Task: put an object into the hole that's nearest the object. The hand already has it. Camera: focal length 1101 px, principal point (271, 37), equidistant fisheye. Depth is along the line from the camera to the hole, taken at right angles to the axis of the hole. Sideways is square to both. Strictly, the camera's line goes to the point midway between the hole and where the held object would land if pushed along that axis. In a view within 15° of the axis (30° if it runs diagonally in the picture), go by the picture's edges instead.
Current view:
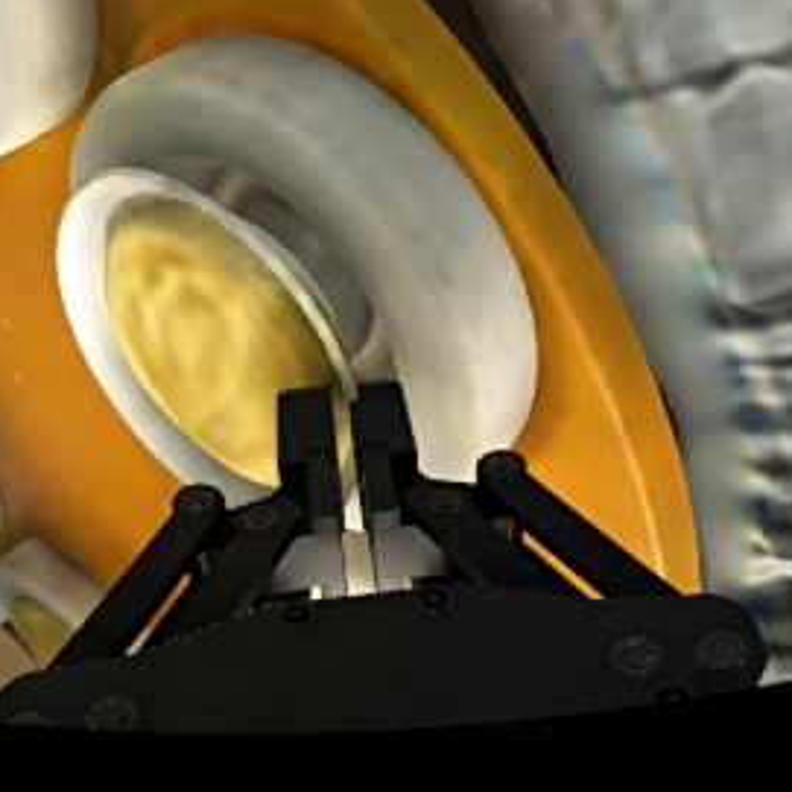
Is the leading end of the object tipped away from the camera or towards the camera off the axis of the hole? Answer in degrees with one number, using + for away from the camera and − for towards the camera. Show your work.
Leading end at (249, 321)
10 mm back along its center line: (212, 349)
If it were straight, that would be at (211, 350)
The difference has a component of 0.9 px towards the camera
At about 2.72 px/mm, that's 0.9 / 2.72 = 0.3 mm
Its back end leans asin(0.3 / 10) = 2° that way, so its leading end points away from the camera
So: 2

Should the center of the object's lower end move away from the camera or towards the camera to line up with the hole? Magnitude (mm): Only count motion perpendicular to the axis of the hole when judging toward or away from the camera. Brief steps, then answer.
Leading end at (249, 321), hole at (249, 325)
Gap along the axis ≈ 2.4 mm
Pushed straight in, it lands at (258, 315)
Its miss has a component of 13.1 px towards the camera
Scale that way ≈ 2.82 px/mm
Offset = 13.1 / 2.82 = 4.6 mm
So: 4.6 mm away
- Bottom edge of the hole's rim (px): (362, 470)
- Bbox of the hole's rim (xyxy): [125, 159, 399, 473]
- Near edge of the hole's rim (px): (339, 257)
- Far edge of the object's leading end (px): (195, 362)
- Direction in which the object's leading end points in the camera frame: [0.65, -0.34, 0.68]
